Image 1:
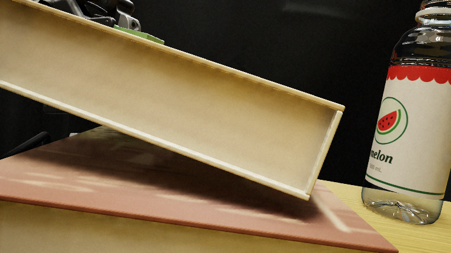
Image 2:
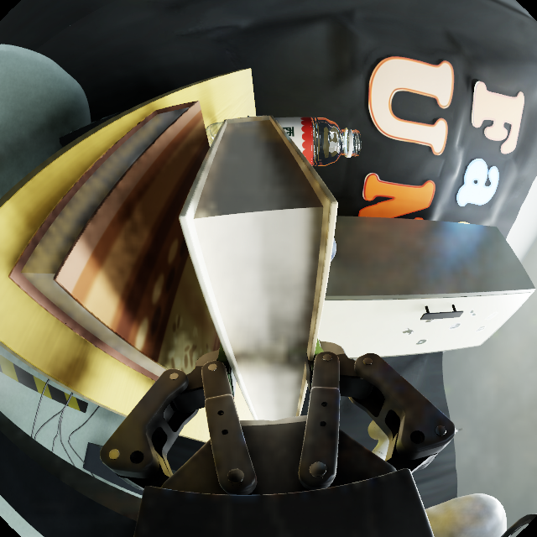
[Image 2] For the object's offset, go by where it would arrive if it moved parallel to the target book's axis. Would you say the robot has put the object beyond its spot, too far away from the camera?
No

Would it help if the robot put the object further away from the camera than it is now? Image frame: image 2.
Yes

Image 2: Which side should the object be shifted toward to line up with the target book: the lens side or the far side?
the far side

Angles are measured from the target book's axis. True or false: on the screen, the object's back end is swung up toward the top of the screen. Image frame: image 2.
True

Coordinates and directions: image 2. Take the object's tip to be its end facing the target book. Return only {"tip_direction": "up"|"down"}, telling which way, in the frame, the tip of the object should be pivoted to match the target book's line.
{"tip_direction": "up"}

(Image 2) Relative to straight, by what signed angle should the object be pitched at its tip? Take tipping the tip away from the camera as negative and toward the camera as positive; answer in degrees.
-7°

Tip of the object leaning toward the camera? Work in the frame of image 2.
Yes

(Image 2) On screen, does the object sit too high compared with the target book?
No
